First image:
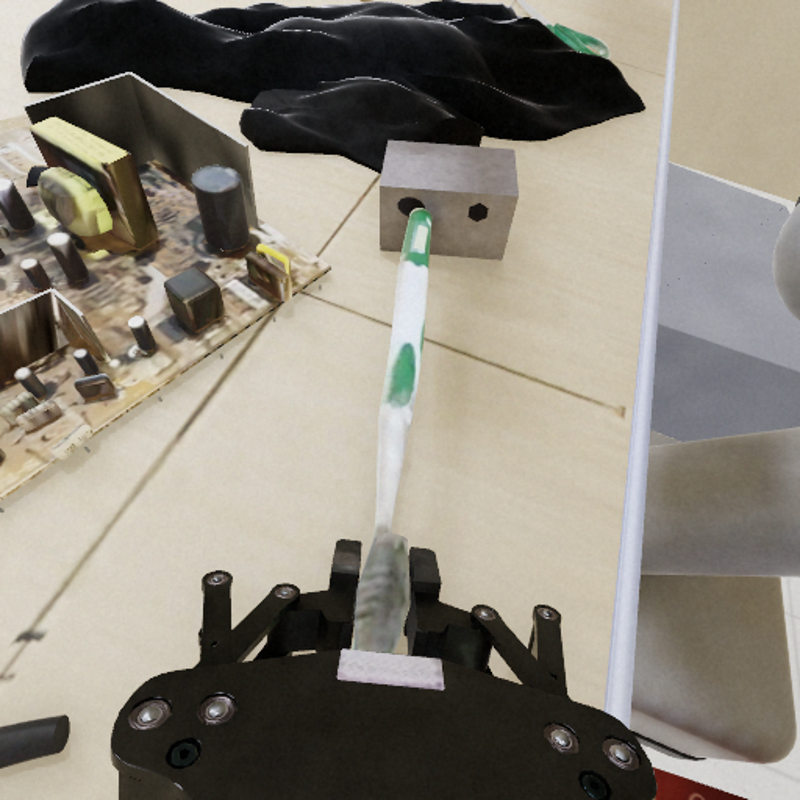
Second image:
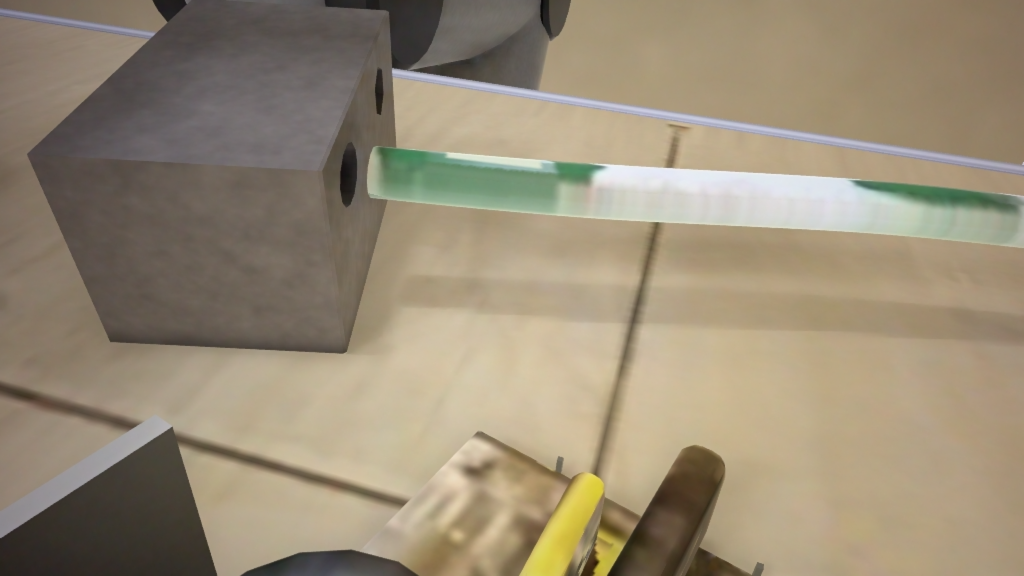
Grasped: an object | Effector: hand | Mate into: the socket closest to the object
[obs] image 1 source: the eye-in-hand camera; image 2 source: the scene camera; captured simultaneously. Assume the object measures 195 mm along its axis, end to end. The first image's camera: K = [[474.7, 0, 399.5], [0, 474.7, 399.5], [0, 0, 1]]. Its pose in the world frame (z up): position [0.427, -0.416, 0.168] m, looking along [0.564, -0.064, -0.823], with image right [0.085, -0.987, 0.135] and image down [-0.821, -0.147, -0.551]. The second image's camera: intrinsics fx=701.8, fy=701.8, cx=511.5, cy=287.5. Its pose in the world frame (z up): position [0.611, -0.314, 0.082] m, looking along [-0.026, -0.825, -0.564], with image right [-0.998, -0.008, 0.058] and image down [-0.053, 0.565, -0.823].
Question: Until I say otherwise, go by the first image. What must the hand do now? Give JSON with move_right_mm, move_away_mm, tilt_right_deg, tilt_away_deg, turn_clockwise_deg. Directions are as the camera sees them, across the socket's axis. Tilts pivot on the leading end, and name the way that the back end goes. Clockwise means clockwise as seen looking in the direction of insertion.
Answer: {"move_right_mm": -5.2, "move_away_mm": -2.0, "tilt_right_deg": 1, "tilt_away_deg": -1, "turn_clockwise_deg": 0}
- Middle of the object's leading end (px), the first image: (421, 216)
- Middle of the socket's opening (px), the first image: (411, 207)
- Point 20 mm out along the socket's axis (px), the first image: (408, 232)
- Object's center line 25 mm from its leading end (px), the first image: (417, 249)
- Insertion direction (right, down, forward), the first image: [0.09, -0.82, 0.56]
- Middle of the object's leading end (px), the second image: (372, 171)
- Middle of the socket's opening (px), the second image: (349, 175)
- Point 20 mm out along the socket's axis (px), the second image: (466, 181)
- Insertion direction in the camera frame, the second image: [-1.00, -0.05, -0.03]
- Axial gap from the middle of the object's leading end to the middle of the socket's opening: 3.0 mm
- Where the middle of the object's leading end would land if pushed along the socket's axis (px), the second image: (355, 170)
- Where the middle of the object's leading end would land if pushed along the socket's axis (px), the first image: (421, 212)
